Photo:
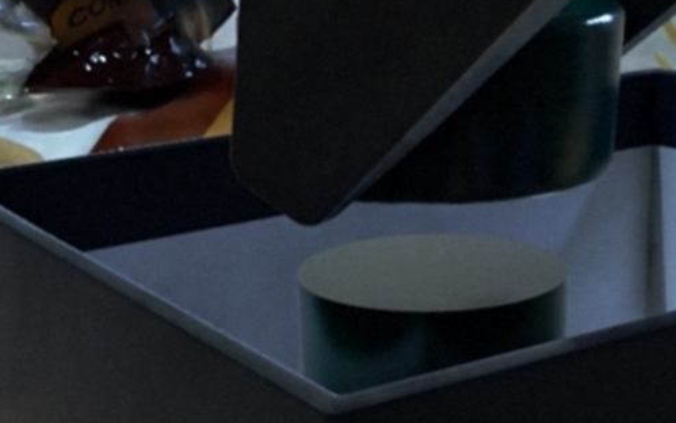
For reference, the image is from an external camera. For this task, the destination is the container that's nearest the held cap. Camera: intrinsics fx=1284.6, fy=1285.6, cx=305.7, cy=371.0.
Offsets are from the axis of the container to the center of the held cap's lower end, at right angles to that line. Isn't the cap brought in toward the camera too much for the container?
Yes

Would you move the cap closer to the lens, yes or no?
No

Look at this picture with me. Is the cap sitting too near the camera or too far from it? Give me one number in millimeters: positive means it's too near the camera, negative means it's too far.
+3.6 mm
